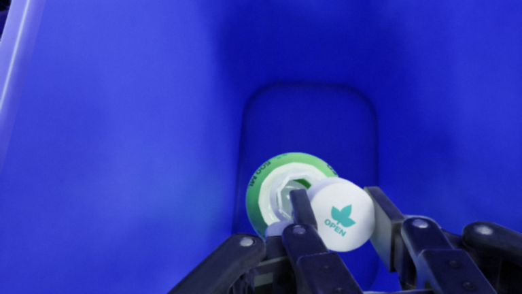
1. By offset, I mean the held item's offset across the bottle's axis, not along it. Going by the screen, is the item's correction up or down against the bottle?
The correction is up on the screen.
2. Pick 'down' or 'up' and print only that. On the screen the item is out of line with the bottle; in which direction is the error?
down
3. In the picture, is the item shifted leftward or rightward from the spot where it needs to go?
It's shifted rightward.
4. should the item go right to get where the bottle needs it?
no
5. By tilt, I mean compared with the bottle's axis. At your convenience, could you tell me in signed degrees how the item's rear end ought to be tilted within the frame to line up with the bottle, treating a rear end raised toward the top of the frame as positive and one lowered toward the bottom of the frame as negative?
+12°
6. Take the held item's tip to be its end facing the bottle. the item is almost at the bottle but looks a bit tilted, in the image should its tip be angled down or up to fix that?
its tip should be angled down.
